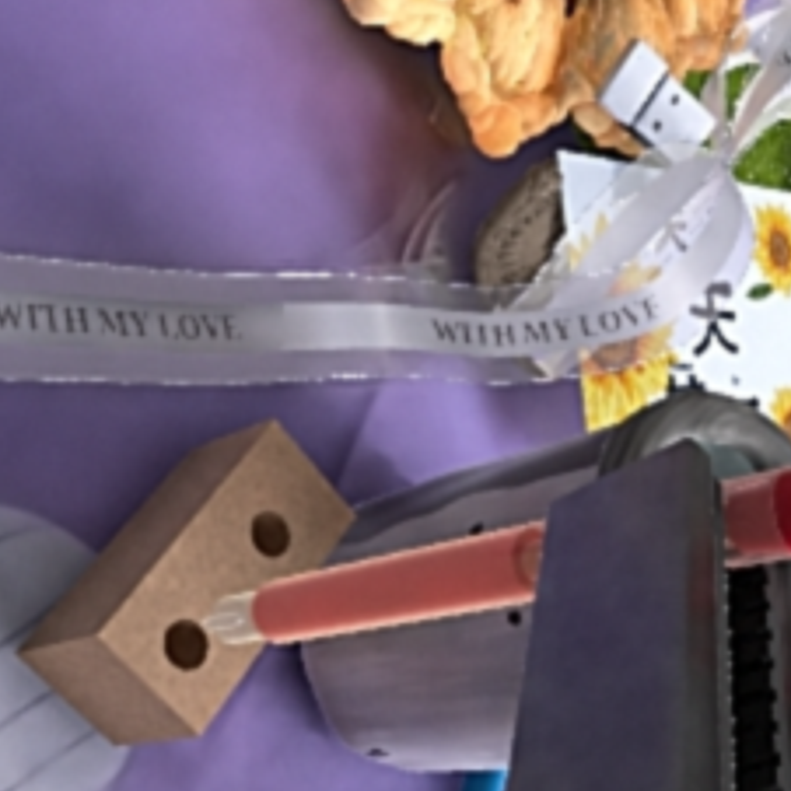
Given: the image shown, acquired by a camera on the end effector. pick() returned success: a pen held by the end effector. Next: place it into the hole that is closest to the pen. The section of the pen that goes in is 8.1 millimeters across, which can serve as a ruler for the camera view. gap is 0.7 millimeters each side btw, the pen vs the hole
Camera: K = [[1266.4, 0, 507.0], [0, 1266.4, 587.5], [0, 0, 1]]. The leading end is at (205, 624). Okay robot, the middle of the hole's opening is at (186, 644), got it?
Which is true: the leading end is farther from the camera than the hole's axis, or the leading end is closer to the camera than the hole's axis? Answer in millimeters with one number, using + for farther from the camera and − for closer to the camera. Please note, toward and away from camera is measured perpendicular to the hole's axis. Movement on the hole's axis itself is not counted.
-1.7
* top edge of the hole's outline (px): (180, 619)
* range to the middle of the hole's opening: 23.8 cm
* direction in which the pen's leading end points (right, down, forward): [-0.73, 0.13, 0.67]
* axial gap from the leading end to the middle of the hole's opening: 9.6 mm
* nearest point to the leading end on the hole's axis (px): (216, 638)
